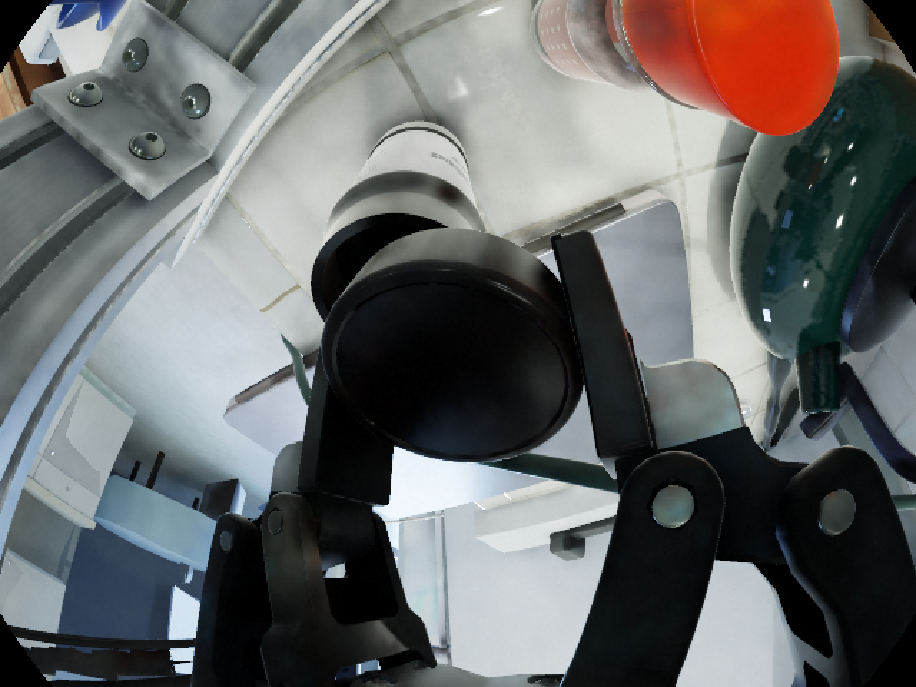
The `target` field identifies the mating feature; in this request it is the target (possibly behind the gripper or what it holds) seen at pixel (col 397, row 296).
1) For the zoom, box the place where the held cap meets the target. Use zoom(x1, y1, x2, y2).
zoom(280, 60, 740, 520)
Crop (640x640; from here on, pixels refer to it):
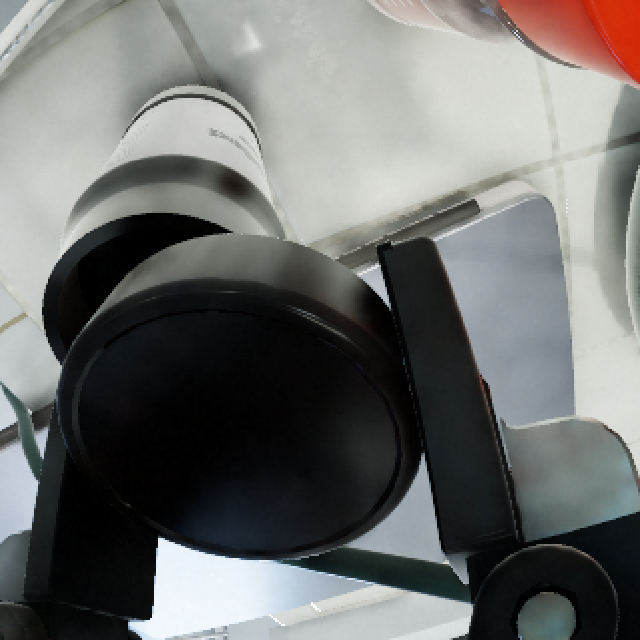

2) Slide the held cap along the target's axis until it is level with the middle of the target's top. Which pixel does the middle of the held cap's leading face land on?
(244, 328)

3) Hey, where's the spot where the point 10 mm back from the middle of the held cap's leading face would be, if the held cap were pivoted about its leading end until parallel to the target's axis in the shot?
(250, 442)

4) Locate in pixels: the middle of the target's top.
(163, 329)

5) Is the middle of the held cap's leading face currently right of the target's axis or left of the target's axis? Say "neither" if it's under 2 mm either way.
right

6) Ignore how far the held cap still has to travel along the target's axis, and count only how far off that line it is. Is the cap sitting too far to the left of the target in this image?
No

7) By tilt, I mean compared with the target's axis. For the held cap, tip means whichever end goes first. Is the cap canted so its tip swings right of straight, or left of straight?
Right

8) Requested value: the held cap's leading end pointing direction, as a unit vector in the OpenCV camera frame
[0.15, -0.62, 0.77]

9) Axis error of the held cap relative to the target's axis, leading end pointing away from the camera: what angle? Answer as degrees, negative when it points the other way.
4.3

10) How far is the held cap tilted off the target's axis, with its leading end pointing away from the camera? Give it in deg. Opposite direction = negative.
4.3

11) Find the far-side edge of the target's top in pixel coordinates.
(165, 417)

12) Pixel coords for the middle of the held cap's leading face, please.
(247, 387)

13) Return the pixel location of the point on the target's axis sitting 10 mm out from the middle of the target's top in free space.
(157, 370)

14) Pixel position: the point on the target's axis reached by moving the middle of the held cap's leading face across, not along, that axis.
(154, 389)

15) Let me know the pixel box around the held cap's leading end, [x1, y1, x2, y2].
[94, 232, 411, 495]
